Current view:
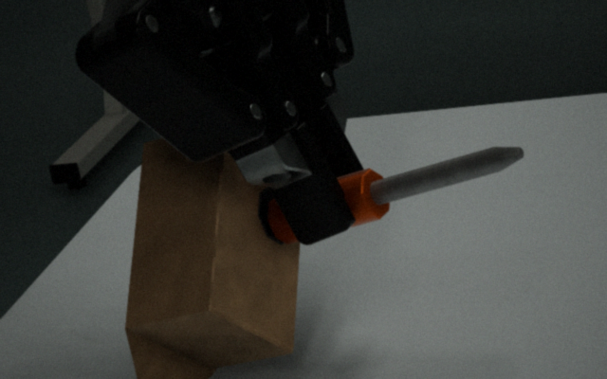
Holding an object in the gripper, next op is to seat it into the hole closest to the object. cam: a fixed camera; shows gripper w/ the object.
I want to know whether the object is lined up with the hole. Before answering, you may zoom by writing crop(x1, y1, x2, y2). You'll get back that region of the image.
crop(260, 80, 450, 270)
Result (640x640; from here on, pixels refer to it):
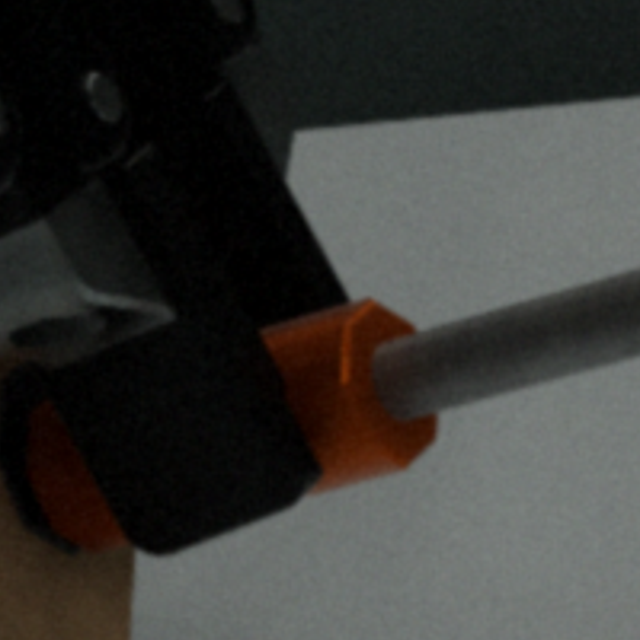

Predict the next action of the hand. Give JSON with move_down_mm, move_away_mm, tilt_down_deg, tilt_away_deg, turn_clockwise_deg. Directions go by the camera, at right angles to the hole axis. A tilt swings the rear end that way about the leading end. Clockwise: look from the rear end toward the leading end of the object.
{"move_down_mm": -2.2, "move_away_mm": 1.1, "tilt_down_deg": 2, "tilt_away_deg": 1, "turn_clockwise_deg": 0}

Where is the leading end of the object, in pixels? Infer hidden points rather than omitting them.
(70, 472)

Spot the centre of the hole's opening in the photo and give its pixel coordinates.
(54, 454)

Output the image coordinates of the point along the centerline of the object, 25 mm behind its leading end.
(271, 416)

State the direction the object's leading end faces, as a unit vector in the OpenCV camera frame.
[-0.79, 0.23, 0.57]

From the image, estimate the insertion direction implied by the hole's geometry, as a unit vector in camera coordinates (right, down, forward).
[-0.81, 0.20, 0.55]

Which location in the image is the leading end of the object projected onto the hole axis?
(71, 449)

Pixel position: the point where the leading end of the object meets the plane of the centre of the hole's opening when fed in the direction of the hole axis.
(52, 476)

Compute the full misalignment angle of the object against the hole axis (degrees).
2.1
